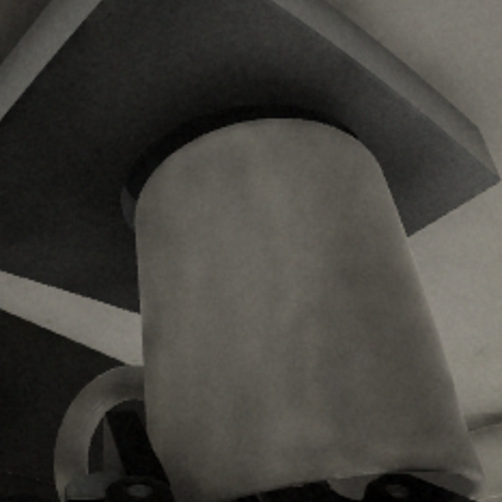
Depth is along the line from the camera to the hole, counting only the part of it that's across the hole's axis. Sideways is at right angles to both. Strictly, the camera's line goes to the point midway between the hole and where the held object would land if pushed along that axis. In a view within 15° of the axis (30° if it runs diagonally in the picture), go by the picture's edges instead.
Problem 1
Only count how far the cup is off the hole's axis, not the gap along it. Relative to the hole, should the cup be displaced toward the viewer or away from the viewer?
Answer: Away from the viewer
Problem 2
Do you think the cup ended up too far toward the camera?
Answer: Yes
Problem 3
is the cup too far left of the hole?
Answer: no
